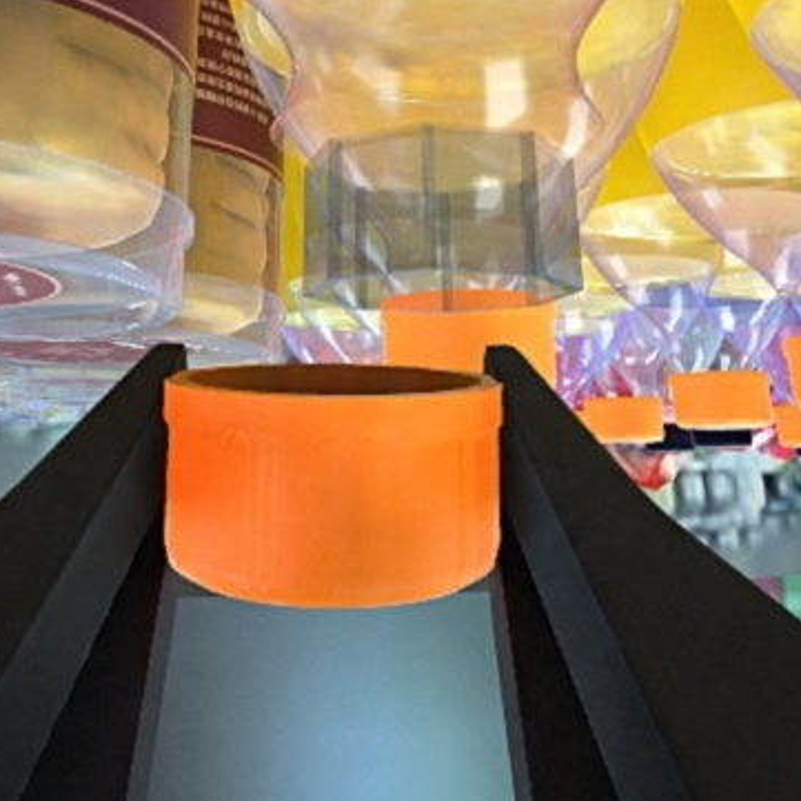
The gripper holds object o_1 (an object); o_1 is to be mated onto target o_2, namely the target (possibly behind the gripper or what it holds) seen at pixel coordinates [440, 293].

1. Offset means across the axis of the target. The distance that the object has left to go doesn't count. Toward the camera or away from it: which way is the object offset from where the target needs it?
Away
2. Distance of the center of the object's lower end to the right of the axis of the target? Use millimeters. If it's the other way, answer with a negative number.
-10.1
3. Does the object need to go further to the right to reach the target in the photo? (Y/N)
Y
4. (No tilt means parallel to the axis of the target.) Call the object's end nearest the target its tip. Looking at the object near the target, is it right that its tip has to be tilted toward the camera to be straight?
No
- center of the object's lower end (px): (334, 377)
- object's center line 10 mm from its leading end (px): (332, 491)
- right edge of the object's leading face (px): (503, 380)
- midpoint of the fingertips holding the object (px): (335, 390)
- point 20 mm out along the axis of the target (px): (448, 527)
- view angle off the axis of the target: 80.9°
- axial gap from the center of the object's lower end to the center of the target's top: 7.3 mm
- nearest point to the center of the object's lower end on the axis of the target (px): (443, 374)
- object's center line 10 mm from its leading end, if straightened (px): (333, 493)
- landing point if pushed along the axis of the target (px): (334, 298)
